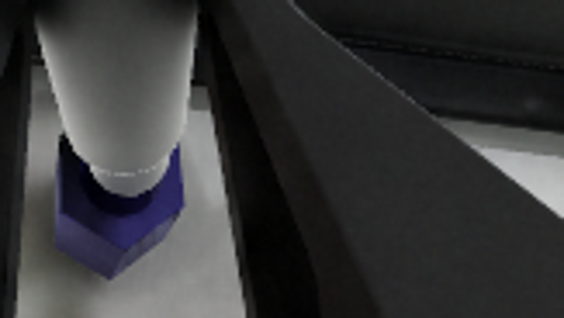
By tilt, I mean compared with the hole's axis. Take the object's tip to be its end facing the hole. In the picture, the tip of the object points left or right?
right
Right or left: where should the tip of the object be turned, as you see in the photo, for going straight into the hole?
left
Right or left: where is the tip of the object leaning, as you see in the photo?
right
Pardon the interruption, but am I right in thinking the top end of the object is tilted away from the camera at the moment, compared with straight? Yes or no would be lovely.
No
